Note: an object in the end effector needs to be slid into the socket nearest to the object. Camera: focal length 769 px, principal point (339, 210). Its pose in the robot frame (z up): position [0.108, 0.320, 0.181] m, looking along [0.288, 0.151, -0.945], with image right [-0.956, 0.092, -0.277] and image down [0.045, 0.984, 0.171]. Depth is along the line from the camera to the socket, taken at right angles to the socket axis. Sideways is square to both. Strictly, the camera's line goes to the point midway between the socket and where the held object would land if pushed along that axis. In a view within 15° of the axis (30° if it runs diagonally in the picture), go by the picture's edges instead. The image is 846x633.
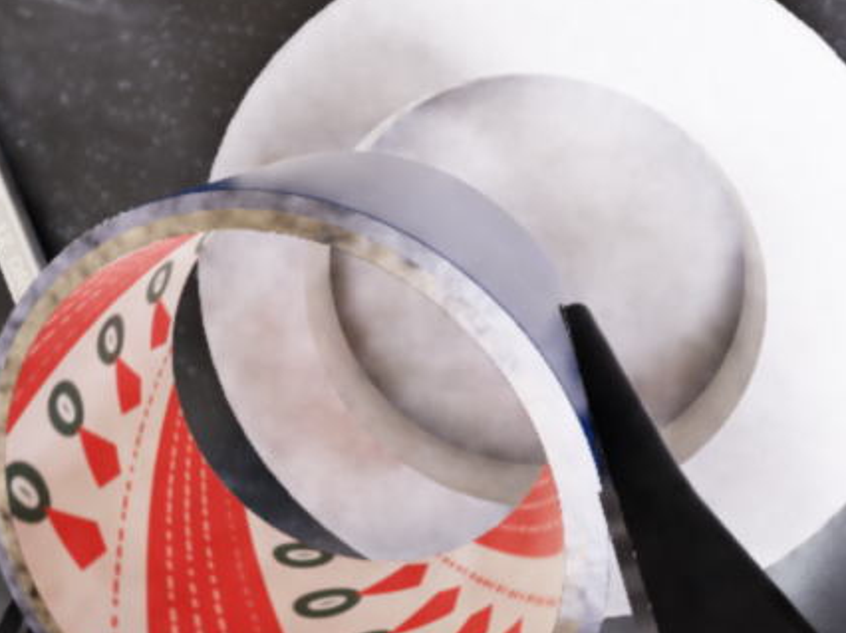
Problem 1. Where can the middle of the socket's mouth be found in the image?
(517, 300)
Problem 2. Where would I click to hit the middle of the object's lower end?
(353, 376)
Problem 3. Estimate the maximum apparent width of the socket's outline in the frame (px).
464 px
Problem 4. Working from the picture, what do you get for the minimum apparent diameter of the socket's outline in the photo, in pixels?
431 px
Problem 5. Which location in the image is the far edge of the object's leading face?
(273, 552)
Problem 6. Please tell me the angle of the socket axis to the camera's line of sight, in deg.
17°
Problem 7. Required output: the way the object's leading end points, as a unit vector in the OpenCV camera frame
[0.27, -0.17, 0.95]
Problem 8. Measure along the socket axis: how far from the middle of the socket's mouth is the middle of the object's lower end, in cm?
1.38 cm
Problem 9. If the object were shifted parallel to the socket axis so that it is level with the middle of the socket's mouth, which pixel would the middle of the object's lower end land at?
(371, 350)
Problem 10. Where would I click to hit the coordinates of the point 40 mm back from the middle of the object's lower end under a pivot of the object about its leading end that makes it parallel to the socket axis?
(276, 488)
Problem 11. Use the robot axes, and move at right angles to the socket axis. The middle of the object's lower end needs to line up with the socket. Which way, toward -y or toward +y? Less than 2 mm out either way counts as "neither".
-y
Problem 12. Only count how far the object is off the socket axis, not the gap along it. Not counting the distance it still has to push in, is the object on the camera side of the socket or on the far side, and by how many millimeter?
On the far side, 22.8 mm.
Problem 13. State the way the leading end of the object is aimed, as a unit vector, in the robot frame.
[0.01, 0.00, -1.00]
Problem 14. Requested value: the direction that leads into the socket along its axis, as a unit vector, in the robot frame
[0.00, 0.00, -1.00]
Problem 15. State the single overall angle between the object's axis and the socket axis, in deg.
1°
